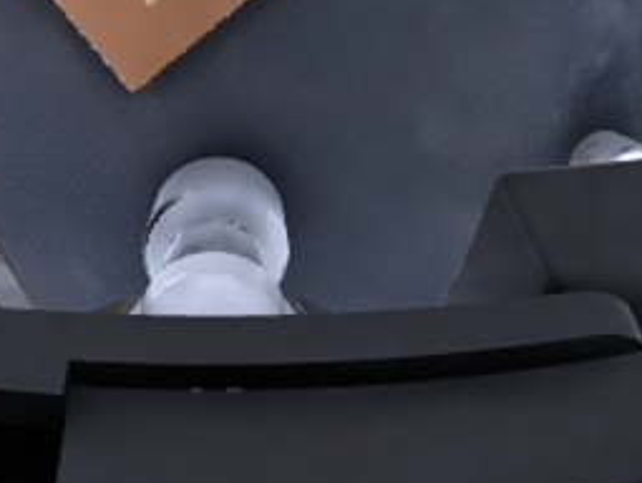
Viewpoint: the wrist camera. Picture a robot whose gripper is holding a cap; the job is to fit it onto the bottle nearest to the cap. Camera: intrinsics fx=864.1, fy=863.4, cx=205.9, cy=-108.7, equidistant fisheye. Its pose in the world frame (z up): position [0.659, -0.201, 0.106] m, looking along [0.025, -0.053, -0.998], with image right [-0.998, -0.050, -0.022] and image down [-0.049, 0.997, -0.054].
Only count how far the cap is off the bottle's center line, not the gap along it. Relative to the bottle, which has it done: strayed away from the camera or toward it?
away

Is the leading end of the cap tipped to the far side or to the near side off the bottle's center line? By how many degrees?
2 deg to the near side

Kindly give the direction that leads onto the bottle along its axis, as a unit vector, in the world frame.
[0.00, 0.00, -1.00]

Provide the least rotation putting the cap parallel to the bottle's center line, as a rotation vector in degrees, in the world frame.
[2, 1, 0]

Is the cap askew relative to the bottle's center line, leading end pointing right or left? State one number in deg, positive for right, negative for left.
-1

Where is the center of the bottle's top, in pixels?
[214, 278]

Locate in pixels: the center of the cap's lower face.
[213, 313]

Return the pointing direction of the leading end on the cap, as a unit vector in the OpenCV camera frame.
[0.01, 0.03, 1.00]

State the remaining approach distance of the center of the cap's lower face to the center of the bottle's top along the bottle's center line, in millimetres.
13 mm

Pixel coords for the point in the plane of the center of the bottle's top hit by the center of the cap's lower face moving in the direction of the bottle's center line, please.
[214, 286]

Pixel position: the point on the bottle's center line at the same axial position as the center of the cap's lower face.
[213, 305]
